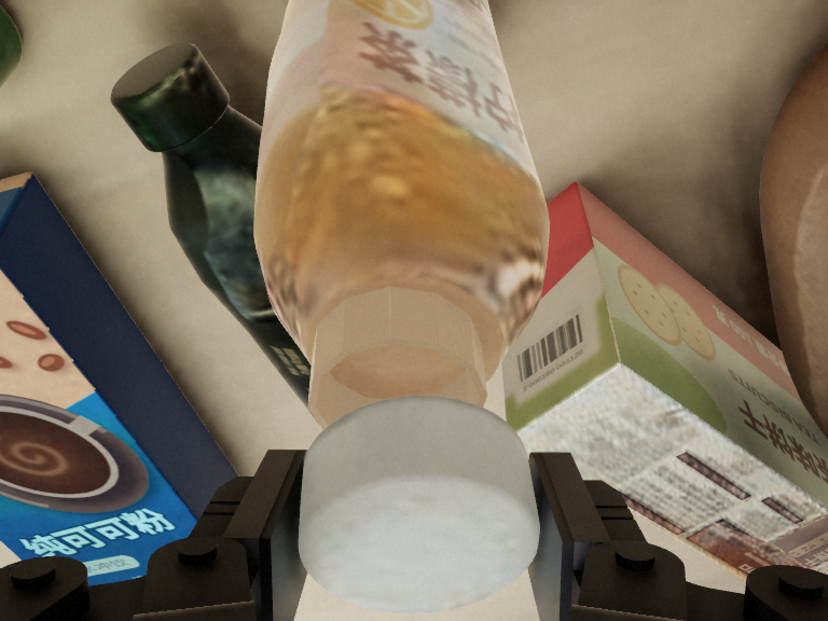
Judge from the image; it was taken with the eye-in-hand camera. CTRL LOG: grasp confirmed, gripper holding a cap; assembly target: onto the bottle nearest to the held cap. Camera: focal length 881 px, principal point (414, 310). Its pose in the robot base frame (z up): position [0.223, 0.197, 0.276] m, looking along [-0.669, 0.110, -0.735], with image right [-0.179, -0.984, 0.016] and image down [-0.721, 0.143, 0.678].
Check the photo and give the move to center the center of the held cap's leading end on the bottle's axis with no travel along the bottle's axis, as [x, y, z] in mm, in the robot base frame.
[0.7, 2.9, 0.0]

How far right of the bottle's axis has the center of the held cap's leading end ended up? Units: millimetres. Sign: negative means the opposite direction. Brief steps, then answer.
Leading end at (415, 469), bottle at (397, 402)
Gap along the axis ≈ 15.3 mm
Pushed straight on, it lands at (413, 402)
Its miss has a component of 16.2 px right
Scale that way ≈ 5.37 px/mm
Offset = 16.2 / 5.37 = 3.0 mm
So: +3.0

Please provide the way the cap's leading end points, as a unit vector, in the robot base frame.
[-0.01, 0.03, -1.00]

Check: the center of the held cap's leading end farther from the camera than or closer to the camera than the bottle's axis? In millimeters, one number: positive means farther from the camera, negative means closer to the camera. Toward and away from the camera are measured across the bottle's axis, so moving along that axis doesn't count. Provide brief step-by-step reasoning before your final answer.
Leading end at (415, 469), bottle at (397, 402)
Gap along the axis ≈ 15.3 mm
Pushed straight on, it lands at (413, 402)
Its miss has a component of 0.7 px farther from the camera
Scale that way ≈ 3.57 px/mm
Offset = 0.7 / 3.57 = 0.2 mm
So: +0.2

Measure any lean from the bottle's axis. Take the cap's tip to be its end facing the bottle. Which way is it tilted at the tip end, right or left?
left

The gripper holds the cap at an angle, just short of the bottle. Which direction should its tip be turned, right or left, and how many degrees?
Right, 2 degrees

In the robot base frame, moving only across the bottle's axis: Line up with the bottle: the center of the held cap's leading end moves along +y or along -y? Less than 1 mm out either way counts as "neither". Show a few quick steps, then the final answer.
Move right ≈ -3.0 mm, along [-0.18, -0.98, 0.00]
Move farther from the camera ≈ -0.2 mm, along [-0.98, 0.18, 0.00]
y: -3.0 × -0.98 + -0.2 × 0.18 = 2.9 mm
So: +y

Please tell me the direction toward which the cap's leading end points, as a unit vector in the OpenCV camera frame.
[-0.05, -0.66, 0.75]

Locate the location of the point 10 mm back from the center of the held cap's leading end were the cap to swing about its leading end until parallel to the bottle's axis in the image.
(416, 518)
